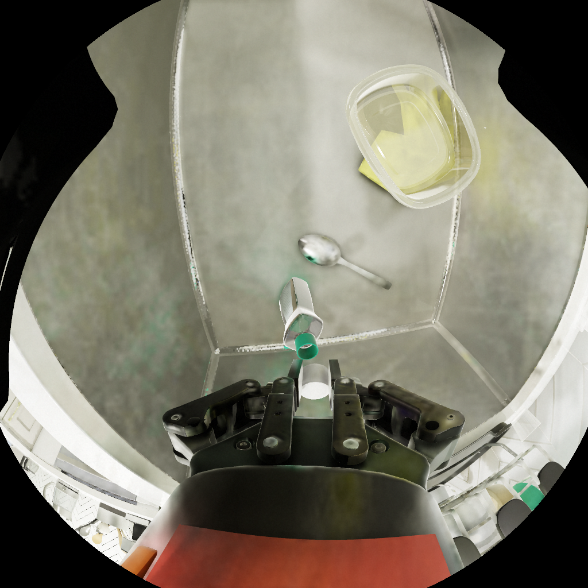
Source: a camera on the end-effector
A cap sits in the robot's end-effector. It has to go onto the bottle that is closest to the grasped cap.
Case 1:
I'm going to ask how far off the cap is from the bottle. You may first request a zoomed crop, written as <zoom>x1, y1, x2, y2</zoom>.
<zoom>260, 320, 360, 420</zoom>
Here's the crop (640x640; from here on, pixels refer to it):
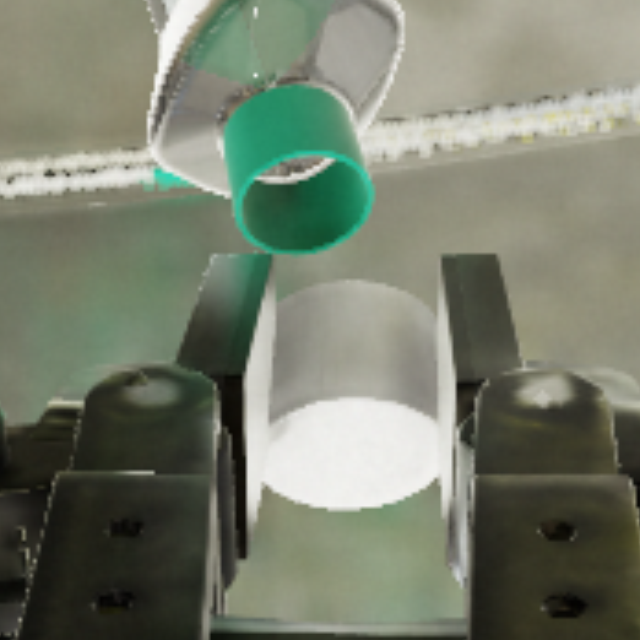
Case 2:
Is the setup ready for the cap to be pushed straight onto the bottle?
Not yet. Swing the cap's back end 9.3° to the right, pivoting on its leading end. Move the cap 0.9 mm to the left and 4.3 mm away from the viewer. Then slide it straight on.
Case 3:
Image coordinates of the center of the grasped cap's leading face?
(347, 342)
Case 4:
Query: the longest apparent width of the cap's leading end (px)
188 px
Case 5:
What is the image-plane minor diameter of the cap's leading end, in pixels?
118 px
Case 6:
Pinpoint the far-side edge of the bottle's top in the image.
(317, 253)
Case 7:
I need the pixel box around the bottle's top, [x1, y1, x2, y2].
[235, 150, 373, 255]
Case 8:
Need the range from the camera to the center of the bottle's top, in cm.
20.6 cm
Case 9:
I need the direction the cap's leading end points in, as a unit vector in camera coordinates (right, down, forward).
[0.04, -0.49, 0.87]
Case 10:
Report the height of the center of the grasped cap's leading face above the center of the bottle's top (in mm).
31.4 mm
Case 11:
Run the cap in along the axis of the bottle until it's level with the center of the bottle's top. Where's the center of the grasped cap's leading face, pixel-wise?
(305, 181)
